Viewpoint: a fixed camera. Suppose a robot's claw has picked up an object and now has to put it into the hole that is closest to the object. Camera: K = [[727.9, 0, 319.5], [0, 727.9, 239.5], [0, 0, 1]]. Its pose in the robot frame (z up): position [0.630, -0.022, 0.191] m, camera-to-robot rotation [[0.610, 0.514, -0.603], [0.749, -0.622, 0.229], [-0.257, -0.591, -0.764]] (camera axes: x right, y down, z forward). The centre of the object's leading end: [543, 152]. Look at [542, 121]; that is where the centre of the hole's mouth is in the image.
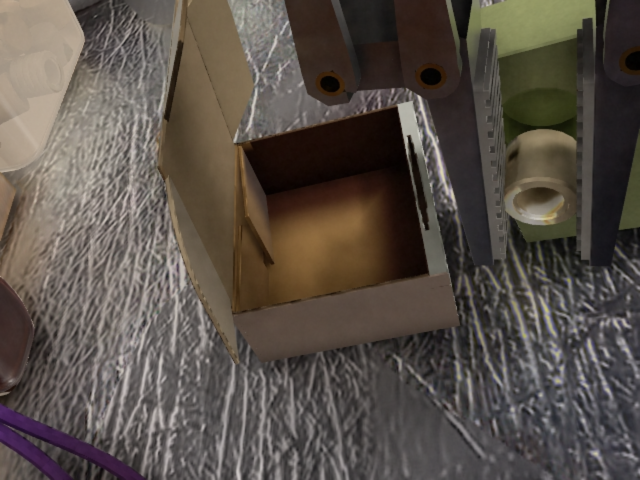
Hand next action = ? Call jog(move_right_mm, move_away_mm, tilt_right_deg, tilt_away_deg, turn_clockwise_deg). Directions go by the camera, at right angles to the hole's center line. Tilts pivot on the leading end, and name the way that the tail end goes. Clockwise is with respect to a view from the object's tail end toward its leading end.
jog(-0.3, -5.6, 1, -1, 0)
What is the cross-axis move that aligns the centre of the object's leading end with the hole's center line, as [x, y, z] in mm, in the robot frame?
[-0.1, -0.1, 5.6]
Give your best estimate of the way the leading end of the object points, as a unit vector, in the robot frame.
[-0.62, 0.78, 0.03]
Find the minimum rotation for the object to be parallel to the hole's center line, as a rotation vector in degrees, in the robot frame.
[-1, -1, 1]
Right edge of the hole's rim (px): [591, 120]
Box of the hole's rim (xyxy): [496, 87, 590, 152]
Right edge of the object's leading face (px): [582, 152]
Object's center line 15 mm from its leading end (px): [540, 199]
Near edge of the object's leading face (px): [543, 126]
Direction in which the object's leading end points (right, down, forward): [0.20, -0.82, 0.53]
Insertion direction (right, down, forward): [0.19, -0.81, 0.56]
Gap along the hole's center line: 6 mm
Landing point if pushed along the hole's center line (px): [543, 137]
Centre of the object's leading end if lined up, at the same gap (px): [542, 137]
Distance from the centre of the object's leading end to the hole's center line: 6 mm
